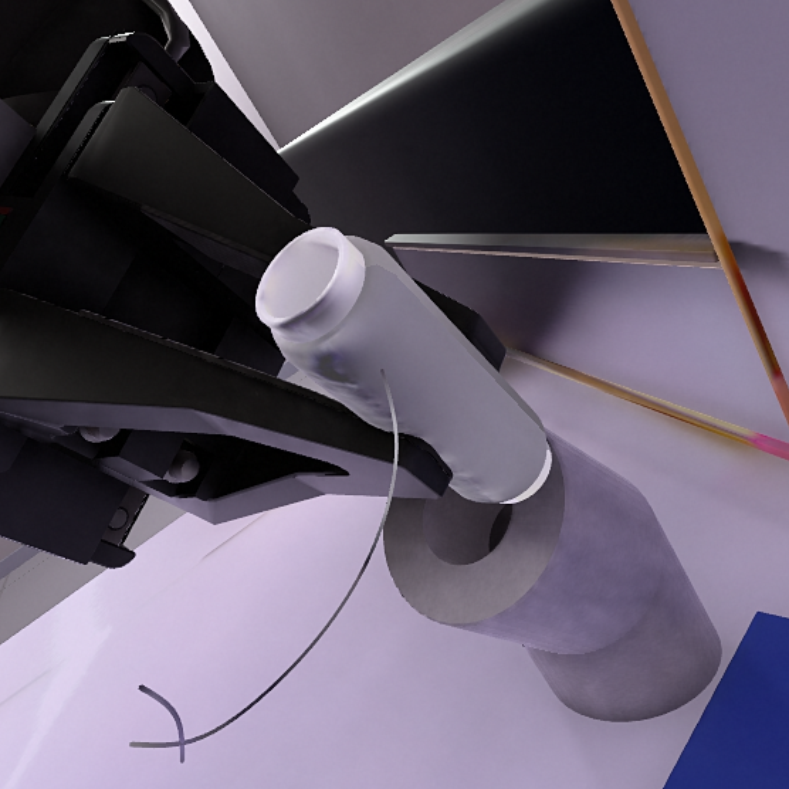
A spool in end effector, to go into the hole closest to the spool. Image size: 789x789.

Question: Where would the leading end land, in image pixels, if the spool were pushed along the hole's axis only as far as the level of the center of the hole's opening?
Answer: [522, 470]
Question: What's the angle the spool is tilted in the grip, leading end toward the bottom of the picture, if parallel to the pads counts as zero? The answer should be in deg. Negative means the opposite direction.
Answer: 0
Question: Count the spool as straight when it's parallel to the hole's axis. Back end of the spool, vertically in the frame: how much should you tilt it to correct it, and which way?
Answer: 8°, down
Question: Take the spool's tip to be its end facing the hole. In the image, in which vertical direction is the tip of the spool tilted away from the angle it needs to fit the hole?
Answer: Down
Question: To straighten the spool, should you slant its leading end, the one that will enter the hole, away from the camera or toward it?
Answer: toward
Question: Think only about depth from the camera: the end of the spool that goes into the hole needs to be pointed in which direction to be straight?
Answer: Toward the camera
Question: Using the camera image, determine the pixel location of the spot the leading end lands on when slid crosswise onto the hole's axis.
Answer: [455, 506]
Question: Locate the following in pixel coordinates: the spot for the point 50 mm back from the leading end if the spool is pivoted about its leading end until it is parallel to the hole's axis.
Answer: [301, 351]
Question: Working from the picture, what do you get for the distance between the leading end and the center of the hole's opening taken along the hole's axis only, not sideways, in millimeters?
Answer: 3.0 mm
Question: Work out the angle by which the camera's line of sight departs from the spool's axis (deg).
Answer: 36°
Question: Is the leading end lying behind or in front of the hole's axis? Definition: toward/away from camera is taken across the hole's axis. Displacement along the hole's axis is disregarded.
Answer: In front
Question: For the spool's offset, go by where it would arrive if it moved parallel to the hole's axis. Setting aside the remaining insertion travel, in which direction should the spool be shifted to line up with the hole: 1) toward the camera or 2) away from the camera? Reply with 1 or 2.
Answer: 2
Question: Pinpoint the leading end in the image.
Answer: [512, 465]
